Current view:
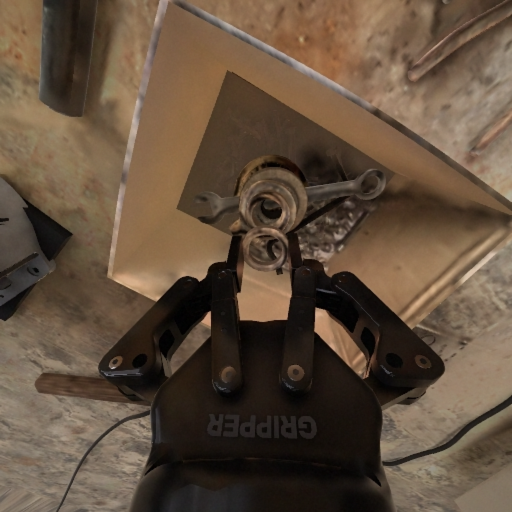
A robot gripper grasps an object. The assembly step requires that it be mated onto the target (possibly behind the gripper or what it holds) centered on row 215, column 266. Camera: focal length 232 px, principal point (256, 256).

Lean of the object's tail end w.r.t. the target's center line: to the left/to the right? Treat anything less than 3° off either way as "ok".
ok

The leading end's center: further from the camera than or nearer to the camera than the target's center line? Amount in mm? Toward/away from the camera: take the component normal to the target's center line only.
Further, 19.1 mm

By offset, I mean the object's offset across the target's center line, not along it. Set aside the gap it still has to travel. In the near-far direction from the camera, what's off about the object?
It's too far from the camera.

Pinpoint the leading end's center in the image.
(265, 247)

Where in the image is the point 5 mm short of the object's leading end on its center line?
(265, 250)

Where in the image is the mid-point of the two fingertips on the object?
(265, 244)

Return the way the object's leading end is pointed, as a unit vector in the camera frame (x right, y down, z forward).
[0.05, -0.48, 0.88]

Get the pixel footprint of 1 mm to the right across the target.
1.3

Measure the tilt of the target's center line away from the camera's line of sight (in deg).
20°

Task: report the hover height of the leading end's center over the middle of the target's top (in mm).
16.1 mm

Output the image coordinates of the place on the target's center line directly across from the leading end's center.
(266, 223)

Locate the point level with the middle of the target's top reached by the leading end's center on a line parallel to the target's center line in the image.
(265, 238)
